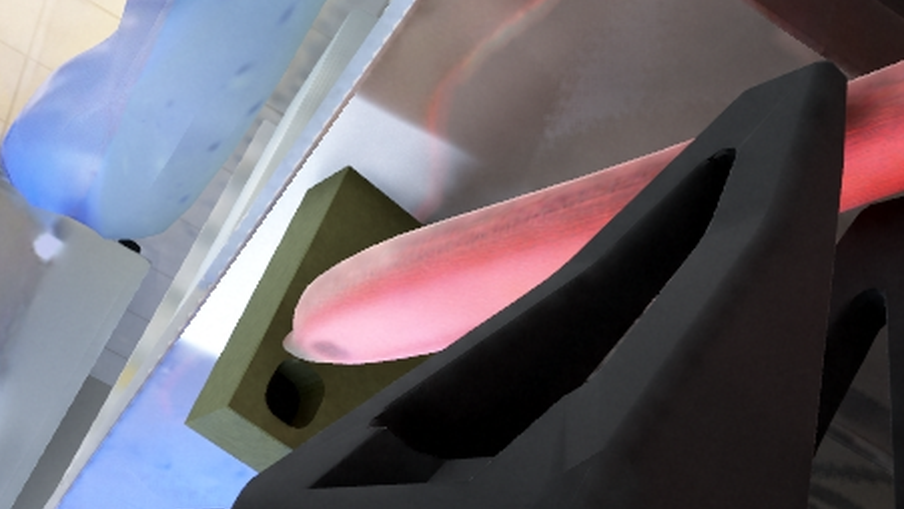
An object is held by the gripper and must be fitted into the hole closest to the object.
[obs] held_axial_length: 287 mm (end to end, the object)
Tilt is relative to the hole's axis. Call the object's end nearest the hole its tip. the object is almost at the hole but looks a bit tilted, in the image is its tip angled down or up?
its tip is angled up.
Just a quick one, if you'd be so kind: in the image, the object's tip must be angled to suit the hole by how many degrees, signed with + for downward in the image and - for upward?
+2°
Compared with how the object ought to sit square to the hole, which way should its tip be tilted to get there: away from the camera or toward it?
Toward it
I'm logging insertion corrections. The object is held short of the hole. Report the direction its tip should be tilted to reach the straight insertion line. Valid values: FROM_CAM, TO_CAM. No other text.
TO_CAM
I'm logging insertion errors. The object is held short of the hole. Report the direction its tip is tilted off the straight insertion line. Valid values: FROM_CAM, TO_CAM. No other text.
FROM_CAM
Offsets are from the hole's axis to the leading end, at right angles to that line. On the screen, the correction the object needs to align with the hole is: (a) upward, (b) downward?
(b) downward
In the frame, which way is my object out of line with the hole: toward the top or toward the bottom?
top
